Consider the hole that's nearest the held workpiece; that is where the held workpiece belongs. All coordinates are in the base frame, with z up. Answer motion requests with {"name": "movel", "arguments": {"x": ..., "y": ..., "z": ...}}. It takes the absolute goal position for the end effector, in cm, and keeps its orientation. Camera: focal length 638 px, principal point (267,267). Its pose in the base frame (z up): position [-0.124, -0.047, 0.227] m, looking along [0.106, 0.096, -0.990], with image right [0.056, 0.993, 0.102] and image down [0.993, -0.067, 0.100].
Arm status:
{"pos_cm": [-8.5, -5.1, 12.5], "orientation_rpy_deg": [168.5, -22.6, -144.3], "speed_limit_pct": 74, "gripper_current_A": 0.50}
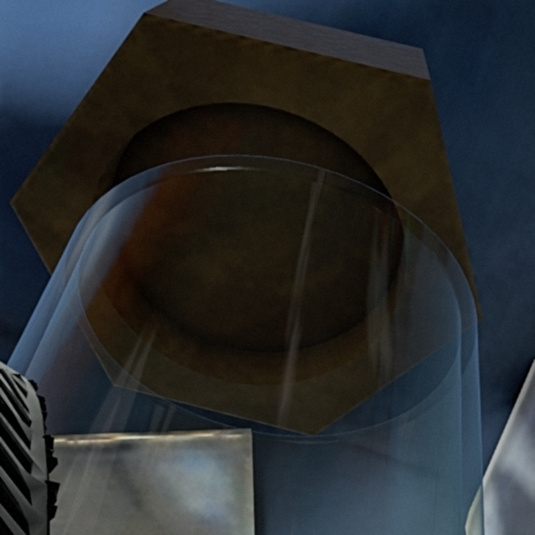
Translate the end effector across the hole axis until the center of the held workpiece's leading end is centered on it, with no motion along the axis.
{"name": "movel", "arguments": {"x": -7.8, "y": -6.2, "z": 11.8}}

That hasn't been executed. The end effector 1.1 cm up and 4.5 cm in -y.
{"name": "movel", "arguments": {"x": -8.5, "y": -9.6, "z": 13.6}}
